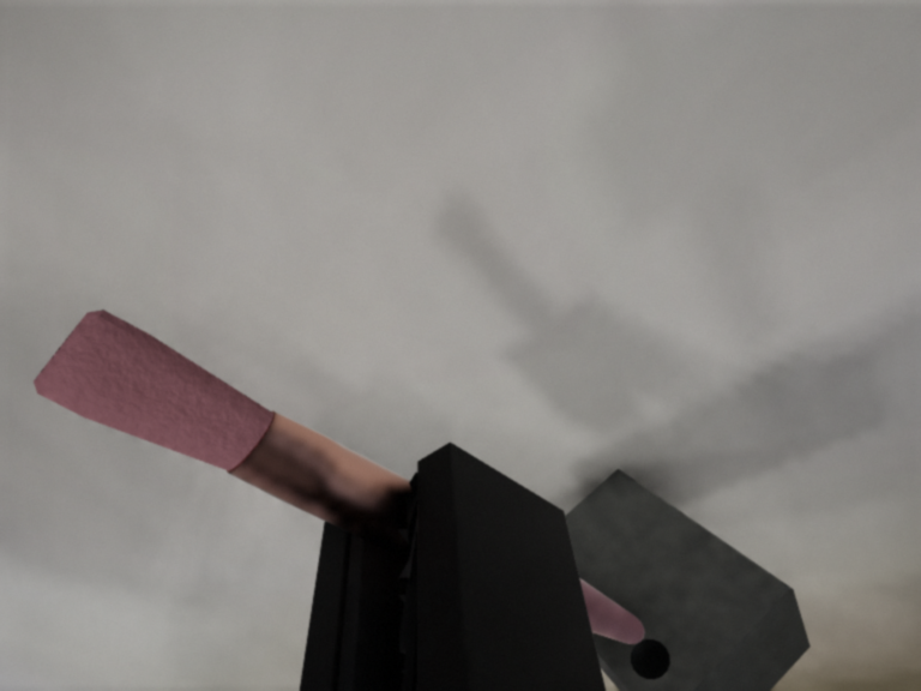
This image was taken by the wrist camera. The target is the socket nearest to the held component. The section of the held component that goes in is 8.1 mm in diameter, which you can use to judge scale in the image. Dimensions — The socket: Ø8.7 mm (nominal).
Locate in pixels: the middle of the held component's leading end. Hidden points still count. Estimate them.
(637, 632)
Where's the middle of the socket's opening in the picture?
(649, 658)
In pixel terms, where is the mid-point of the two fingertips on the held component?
(447, 519)
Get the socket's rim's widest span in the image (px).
41 px
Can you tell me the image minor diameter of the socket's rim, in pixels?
38 px
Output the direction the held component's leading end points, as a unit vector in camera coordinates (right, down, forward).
[0.67, 0.52, 0.53]
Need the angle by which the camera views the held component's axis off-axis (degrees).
30.8°
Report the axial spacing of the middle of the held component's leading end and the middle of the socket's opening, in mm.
11.0 mm
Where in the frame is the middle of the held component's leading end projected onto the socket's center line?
(635, 634)
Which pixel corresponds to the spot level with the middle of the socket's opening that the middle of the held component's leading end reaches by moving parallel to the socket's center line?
(651, 657)
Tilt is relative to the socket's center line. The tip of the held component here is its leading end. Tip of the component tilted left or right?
Right
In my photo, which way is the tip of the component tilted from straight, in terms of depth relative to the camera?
Away from the camera
